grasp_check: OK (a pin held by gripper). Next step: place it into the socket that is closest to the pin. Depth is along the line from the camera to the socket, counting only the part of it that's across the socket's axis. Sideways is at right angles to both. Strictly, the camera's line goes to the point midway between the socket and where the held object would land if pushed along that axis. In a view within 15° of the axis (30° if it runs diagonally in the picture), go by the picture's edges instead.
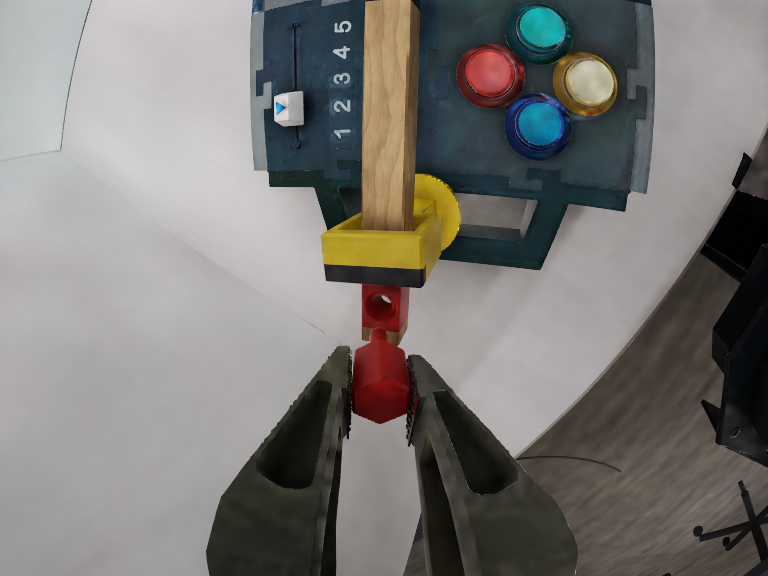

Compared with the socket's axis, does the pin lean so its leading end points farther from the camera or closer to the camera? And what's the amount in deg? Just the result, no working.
11° farther
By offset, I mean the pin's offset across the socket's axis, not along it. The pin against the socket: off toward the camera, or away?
away
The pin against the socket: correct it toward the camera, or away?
toward the camera
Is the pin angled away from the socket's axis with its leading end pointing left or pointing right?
Left
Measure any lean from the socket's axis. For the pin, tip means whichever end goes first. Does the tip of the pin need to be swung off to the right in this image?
Yes.
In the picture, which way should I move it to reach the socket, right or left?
left
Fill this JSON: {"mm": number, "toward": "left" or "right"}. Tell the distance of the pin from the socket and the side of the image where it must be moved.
{"mm": 4.6, "toward": "left"}
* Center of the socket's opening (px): [379, 307]
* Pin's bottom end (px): [378, 330]
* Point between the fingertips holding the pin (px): [379, 363]
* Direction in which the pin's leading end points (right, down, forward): [-0.03, -0.38, 0.92]
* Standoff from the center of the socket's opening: 3.4 mm
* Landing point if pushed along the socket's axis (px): [381, 326]
